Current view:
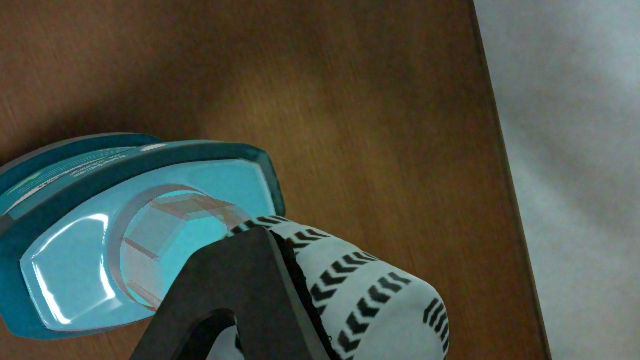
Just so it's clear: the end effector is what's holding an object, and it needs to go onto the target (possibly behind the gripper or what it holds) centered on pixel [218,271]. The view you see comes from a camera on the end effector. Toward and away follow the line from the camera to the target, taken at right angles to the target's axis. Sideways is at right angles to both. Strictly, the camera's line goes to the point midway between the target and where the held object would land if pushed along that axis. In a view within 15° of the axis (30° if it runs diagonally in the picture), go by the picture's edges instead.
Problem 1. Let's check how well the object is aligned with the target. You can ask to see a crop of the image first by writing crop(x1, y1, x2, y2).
crop(90, 10, 440, 360)
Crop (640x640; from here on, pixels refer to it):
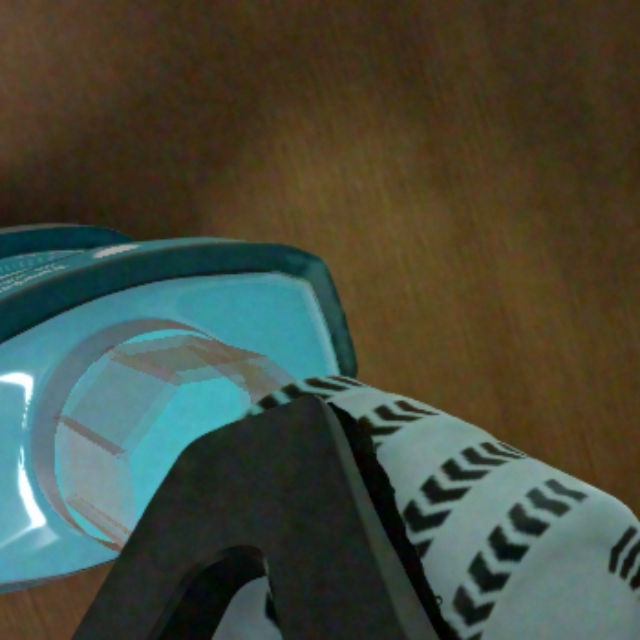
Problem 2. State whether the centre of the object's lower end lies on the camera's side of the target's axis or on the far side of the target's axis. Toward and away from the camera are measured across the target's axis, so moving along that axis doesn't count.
far side
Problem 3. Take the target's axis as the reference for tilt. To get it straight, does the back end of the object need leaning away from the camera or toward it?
Toward the camera
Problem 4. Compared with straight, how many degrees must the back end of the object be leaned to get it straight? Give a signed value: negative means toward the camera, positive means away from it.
-18.3°
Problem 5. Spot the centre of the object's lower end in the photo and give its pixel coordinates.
(293, 529)
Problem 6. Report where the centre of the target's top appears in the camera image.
(234, 478)
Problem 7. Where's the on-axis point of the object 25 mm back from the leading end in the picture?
(474, 631)
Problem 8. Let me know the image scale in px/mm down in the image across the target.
9.6
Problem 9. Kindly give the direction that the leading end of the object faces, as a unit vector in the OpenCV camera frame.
[-0.69, -0.24, 0.68]
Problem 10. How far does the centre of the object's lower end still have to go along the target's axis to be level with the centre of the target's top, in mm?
10.5 mm
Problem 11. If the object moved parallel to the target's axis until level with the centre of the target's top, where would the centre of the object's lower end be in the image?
(252, 506)
